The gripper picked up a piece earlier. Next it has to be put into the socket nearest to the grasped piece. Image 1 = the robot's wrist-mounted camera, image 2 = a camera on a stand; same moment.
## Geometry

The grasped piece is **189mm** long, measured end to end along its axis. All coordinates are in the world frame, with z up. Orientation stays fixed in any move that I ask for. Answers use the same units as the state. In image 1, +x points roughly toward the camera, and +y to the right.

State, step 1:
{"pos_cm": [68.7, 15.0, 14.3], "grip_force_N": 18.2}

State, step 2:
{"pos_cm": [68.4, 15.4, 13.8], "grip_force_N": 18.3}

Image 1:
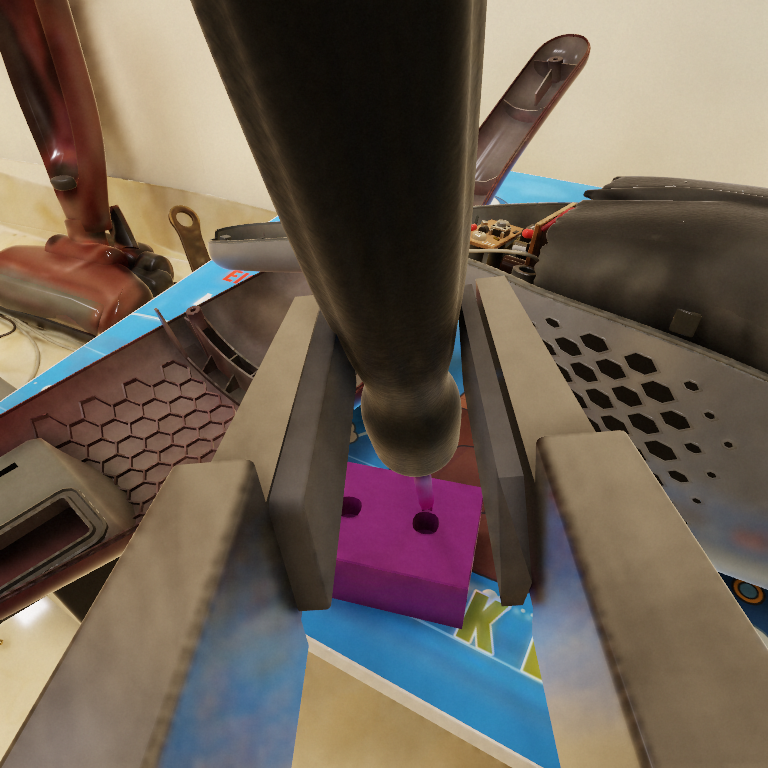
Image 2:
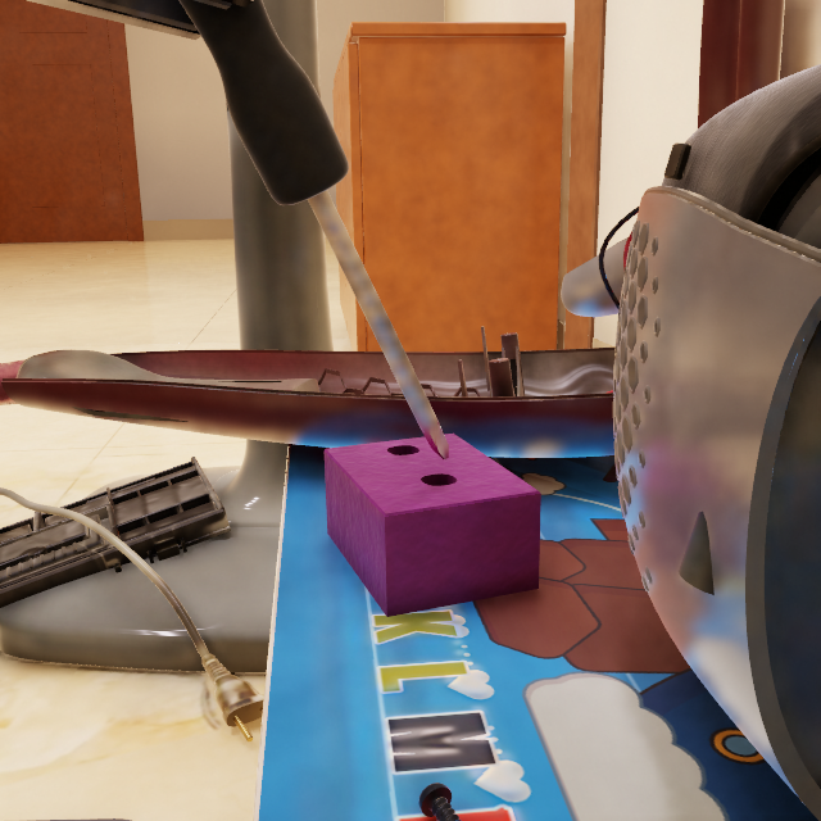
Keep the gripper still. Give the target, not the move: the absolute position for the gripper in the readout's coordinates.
[68.4, 15.4, 13.8]
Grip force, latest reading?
18.3 N
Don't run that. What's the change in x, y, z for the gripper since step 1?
[-0.3, 0.4, -0.5]
